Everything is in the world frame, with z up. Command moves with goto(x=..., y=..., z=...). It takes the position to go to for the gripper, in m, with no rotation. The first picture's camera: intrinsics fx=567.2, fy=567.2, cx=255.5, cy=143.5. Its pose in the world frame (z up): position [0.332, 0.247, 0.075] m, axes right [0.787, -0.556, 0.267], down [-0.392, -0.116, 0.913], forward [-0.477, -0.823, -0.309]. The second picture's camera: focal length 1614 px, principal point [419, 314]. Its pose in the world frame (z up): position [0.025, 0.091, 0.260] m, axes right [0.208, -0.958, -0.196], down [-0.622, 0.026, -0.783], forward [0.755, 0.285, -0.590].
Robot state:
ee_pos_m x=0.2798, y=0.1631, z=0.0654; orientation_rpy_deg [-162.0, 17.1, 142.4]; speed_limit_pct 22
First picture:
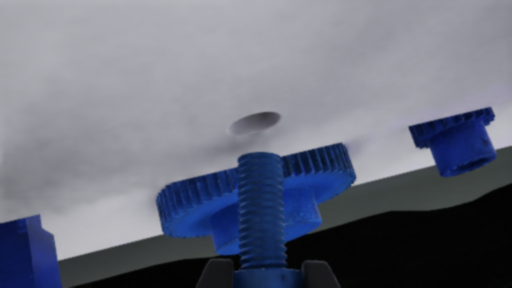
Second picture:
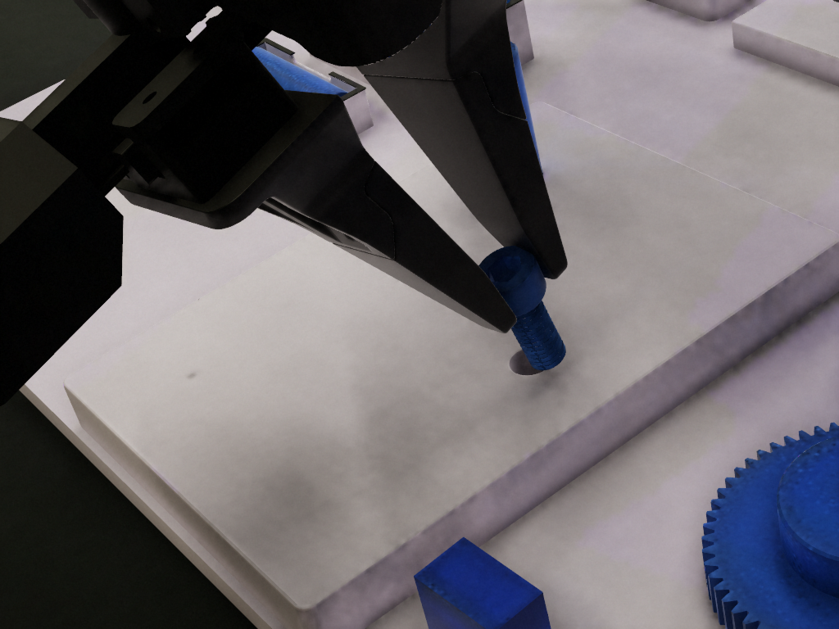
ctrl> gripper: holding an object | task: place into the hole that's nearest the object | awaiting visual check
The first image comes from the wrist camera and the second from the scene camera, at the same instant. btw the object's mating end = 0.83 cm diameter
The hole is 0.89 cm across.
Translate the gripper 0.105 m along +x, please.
goto(x=0.3848, y=0.1631, z=0.0654)
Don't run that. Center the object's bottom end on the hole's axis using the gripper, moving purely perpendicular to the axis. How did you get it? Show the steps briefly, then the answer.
Now at x=0.2798, y=0.1631, z=0.0654
Move by x=0.0037, y=0.0052, z=0.0000
x: 0.2798 + 0.0037 = 0.2835
y: 0.1631 + 0.0052 = 0.1683
z: 0.0654 + 0.0000 = 0.0654
Answer: goto(x=0.2835, y=0.1683, z=0.0654)
